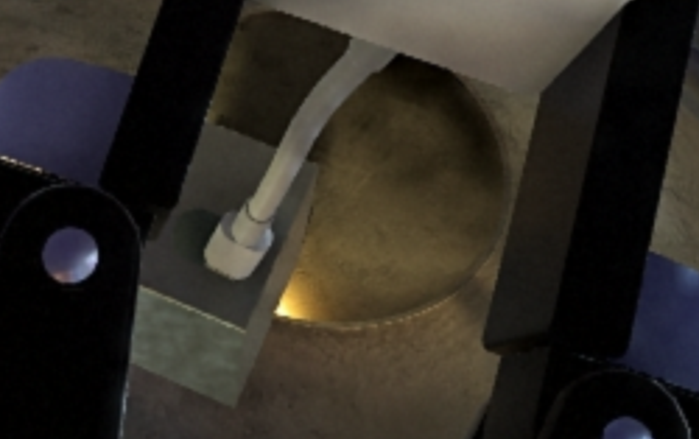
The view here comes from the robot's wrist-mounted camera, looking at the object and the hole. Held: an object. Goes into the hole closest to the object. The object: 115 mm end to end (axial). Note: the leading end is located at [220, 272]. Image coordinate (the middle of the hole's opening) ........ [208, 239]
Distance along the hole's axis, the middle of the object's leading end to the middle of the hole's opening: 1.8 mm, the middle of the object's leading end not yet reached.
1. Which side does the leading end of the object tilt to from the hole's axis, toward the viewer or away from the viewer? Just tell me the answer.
Away

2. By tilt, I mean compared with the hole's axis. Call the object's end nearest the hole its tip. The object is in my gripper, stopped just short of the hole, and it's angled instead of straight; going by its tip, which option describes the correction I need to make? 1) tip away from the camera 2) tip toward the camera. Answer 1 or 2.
2

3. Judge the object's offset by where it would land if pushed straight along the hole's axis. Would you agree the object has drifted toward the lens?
Yes

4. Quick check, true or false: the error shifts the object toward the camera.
True

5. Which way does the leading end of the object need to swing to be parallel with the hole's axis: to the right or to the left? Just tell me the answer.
Right

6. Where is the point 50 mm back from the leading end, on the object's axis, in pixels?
[299, 155]

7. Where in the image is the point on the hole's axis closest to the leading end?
[208, 235]

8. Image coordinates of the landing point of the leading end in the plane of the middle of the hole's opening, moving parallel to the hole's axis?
[220, 276]

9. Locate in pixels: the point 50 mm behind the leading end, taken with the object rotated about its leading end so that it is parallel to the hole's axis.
[233, 124]
